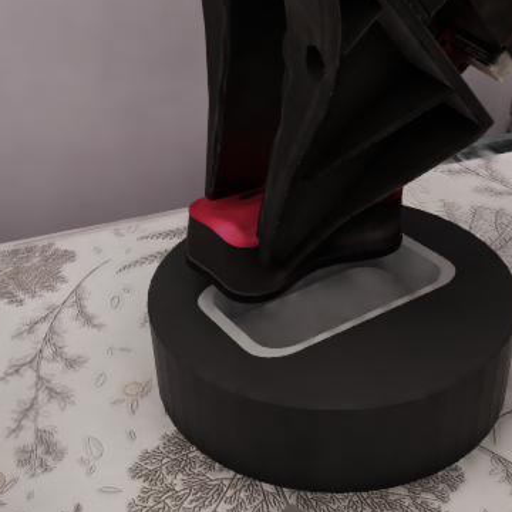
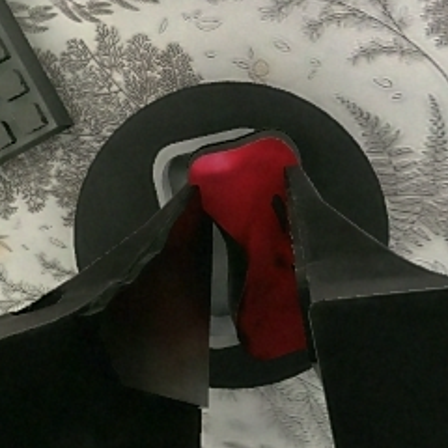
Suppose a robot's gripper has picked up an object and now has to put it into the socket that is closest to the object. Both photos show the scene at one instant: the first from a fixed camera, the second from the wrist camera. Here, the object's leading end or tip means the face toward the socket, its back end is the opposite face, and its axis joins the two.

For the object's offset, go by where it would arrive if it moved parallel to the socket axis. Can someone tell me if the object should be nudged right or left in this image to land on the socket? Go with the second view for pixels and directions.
It should be nudged left.
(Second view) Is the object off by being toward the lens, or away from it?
Toward the lens, 5.7 mm.
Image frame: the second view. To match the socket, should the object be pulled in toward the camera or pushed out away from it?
Pushed out
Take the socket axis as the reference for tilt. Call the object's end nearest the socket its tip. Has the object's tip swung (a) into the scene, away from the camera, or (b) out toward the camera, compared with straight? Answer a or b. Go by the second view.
b
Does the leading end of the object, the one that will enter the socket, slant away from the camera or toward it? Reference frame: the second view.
toward
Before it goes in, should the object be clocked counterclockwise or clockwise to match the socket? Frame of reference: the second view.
clockwise
